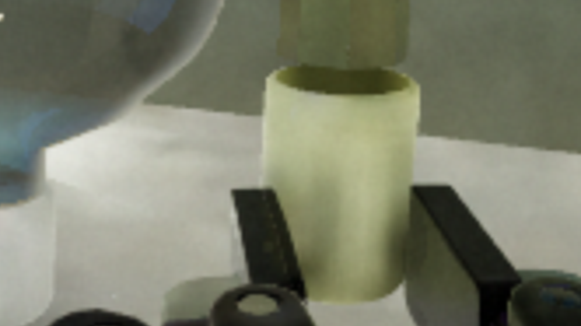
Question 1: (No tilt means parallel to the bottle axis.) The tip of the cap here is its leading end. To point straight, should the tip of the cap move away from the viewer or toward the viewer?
away
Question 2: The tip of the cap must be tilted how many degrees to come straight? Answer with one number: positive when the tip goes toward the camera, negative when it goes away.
-2°
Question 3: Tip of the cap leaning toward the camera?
Yes
